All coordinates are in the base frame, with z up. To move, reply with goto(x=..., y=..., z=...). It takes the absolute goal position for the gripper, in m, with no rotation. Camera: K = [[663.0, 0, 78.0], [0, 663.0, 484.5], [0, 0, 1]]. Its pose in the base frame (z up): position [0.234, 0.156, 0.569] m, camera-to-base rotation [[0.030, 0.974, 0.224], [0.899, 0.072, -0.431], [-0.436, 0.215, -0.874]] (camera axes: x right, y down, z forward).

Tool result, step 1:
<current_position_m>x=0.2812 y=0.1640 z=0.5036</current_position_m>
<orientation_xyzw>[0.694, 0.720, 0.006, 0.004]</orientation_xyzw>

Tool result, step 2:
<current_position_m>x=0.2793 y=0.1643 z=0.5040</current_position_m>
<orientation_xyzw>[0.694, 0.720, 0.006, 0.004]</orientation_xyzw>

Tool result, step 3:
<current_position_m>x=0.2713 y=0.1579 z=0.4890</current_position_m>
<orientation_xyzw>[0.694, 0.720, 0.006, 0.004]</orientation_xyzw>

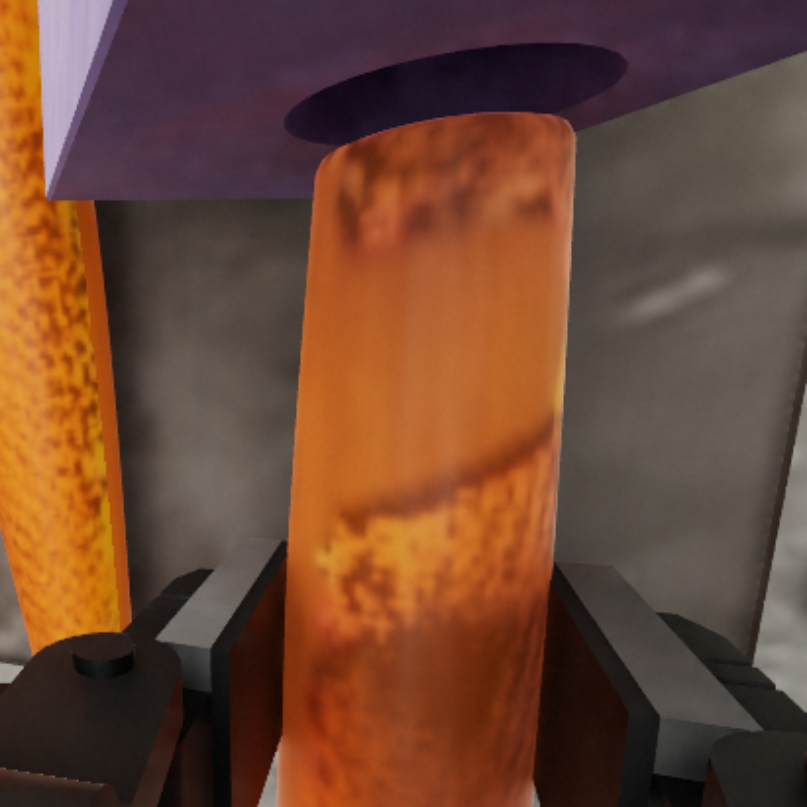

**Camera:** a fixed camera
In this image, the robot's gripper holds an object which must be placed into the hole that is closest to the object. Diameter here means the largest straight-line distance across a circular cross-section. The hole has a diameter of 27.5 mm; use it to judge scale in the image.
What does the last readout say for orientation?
[0.694, 0.720, 0.006, 0.004]

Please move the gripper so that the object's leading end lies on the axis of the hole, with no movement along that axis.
goto(x=0.2713, y=0.1577, z=0.4931)

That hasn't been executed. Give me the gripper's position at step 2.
x=0.2793 y=0.1643 z=0.5040
